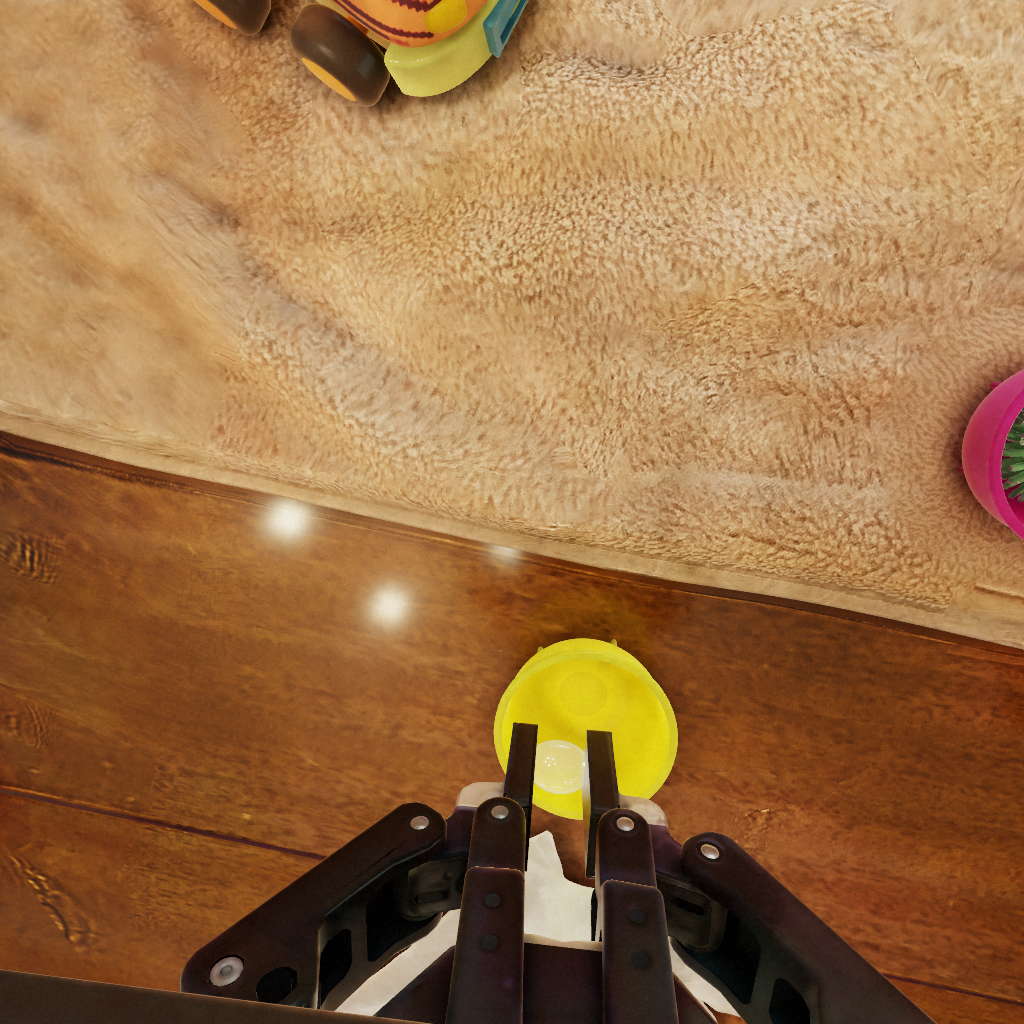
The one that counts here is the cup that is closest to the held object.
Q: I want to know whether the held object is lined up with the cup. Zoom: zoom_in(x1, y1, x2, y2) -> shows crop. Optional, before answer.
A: zoom_in(340, 570, 730, 960)
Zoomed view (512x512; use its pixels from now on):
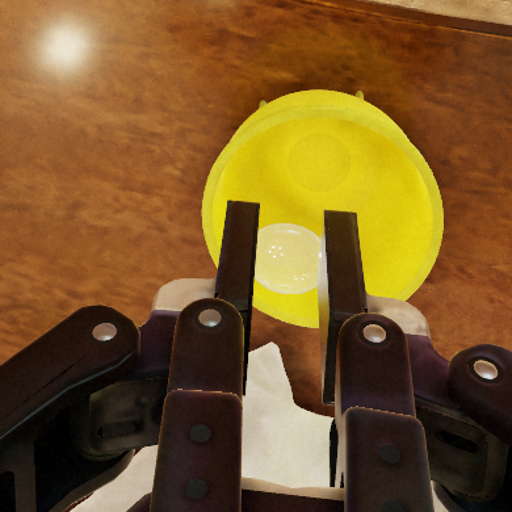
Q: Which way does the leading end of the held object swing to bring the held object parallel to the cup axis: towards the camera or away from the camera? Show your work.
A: Leading end at [287, 249]
10 mm back along its center line: [286, 283]
If it were straight, that would be at [286, 274]
The difference has a component of 9.9 px away from the camera
At about 4.07 px/mm, that's 9.9 / 4.07 = 2.4 mm
Its back end leans asin(2.4 / 10) = 14° that way, so its leading end points towards the camera
Answer: Away
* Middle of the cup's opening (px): [321, 221]
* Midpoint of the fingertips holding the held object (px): [287, 242]
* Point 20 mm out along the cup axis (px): [322, 267]
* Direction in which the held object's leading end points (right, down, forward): [0.09, -0.41, 0.91]
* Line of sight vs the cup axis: 29 degrees
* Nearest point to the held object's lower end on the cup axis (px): [321, 251]
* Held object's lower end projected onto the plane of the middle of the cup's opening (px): [288, 219]
